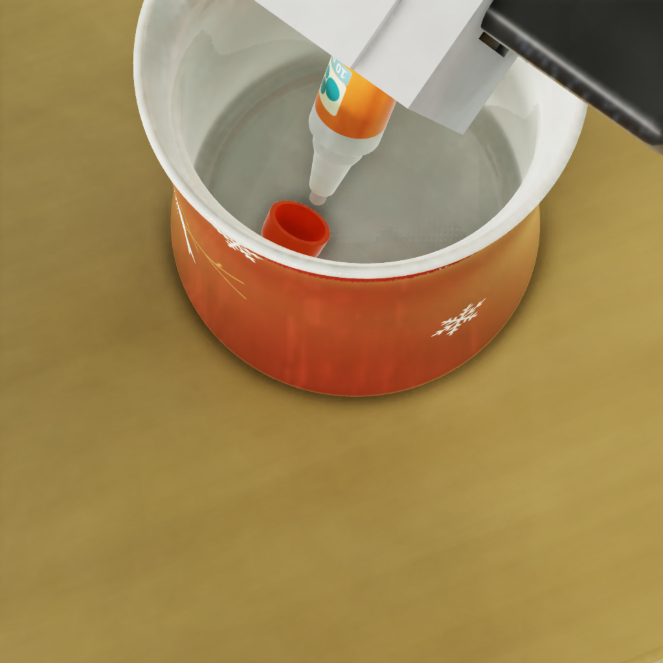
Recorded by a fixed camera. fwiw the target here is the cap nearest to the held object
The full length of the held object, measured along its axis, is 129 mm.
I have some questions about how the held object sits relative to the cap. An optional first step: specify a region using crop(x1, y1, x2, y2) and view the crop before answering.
crop(220, 100, 380, 260)
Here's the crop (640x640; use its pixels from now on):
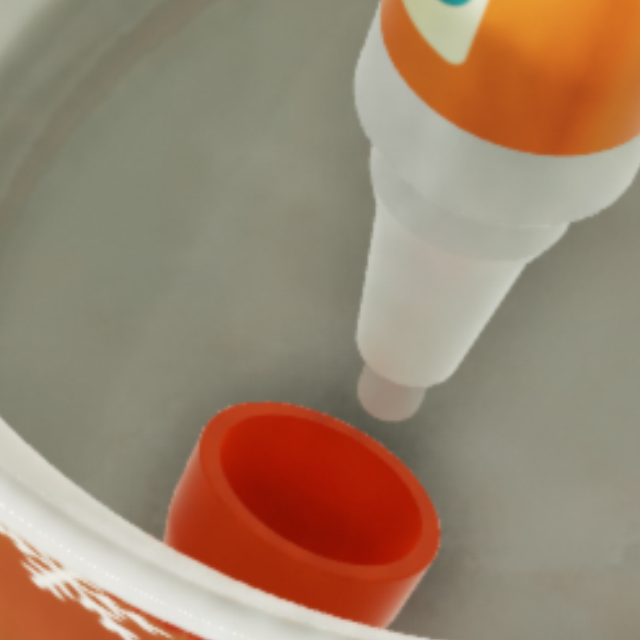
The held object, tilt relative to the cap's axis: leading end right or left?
Right
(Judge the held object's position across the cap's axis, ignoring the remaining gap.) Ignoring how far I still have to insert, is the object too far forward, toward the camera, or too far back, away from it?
It's too far back.
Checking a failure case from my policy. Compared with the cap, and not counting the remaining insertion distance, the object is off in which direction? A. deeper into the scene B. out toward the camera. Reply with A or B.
A
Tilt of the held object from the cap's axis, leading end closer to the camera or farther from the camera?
Farther
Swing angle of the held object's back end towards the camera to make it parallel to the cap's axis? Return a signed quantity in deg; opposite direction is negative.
-14
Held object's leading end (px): (384, 405)
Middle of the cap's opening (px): (321, 489)
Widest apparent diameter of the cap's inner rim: 220 px
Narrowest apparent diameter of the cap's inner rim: 119 px
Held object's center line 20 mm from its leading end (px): (475, 172)
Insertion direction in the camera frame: [-0.42, 0.70, 0.58]
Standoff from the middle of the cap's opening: 5.0 mm
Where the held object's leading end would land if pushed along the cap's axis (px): (348, 469)
